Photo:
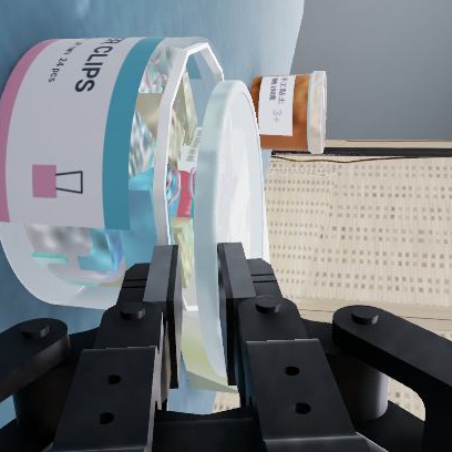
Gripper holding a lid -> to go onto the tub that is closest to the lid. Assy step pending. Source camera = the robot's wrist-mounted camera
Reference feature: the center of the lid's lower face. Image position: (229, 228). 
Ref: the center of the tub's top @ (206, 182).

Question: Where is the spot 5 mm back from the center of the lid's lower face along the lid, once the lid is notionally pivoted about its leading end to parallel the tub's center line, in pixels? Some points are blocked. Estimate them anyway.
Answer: (242, 228)
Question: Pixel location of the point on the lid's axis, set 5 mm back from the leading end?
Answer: (243, 228)
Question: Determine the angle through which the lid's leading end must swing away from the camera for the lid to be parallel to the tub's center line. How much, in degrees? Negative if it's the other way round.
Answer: 1
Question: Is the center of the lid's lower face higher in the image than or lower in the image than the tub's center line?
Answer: Lower
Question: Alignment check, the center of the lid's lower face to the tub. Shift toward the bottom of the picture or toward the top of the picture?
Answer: Up
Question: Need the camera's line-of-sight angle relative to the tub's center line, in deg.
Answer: 76
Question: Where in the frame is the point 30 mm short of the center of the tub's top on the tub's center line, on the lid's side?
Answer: (290, 185)
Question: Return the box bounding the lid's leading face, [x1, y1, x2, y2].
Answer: [193, 81, 250, 375]
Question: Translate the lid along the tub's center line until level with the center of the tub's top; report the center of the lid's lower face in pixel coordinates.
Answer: (205, 227)
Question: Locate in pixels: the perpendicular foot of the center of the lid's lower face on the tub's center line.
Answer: (230, 183)
